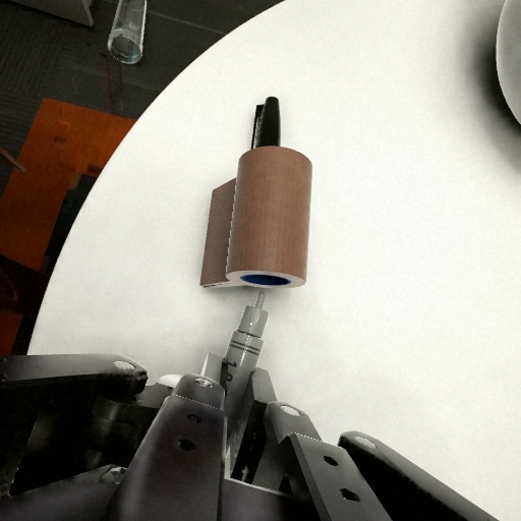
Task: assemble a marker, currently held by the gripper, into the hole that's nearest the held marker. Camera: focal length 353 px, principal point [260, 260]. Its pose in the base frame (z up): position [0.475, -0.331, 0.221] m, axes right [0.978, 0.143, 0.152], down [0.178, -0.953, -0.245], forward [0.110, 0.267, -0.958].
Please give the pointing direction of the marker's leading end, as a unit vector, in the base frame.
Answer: [0.17, 0.98, 0.03]
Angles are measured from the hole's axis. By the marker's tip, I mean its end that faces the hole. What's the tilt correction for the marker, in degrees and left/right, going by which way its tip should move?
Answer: 13° left
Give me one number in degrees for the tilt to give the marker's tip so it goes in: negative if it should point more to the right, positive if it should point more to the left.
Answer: +13°
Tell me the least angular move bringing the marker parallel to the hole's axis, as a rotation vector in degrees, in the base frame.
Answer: [-2, 0, 13]
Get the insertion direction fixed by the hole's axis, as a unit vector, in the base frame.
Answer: [-0.06, 1.00, 0.00]
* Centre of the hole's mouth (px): [265, 280]
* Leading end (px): [263, 293]
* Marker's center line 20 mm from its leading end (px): [245, 344]
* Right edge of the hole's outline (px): [288, 282]
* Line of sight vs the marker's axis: 80 deg
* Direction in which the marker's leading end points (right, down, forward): [0.31, -0.92, 0.25]
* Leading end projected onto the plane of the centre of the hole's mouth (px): [264, 278]
